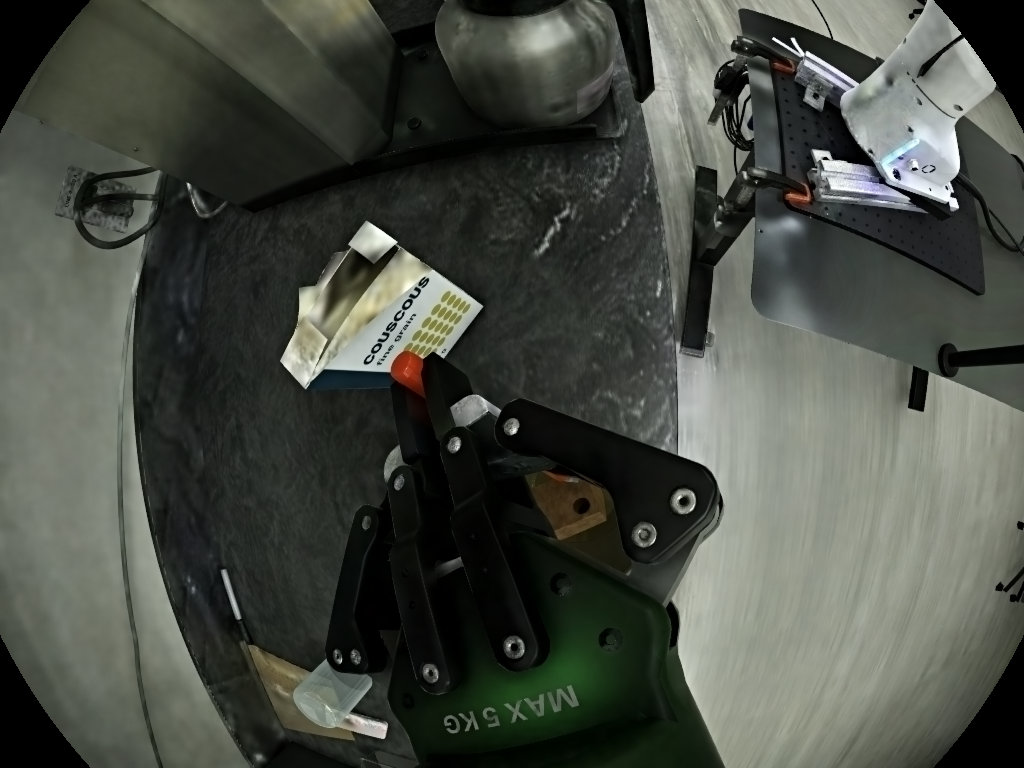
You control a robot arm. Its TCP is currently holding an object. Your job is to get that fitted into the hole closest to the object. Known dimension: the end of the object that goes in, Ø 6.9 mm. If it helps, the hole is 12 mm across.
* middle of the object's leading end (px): (578, 481)
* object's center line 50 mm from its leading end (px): (538, 456)
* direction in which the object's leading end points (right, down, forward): [0.55, 0.46, 0.69]
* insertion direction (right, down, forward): [0.42, 0.59, 0.69]
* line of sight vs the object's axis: 30°
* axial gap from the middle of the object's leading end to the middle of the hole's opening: 28.6 mm
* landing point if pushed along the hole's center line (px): (590, 498)
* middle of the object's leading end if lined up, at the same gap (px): (568, 490)
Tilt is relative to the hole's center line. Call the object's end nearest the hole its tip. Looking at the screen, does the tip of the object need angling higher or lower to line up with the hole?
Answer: Lower
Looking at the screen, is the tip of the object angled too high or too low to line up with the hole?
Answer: Too high
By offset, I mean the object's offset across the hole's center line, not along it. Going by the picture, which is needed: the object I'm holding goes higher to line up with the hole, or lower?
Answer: lower
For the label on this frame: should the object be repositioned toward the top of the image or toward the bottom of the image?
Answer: Bottom
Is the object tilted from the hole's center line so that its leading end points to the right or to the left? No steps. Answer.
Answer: right
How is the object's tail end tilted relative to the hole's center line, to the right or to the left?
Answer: left
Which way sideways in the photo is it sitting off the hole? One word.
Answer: right
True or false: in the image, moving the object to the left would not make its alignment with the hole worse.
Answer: True
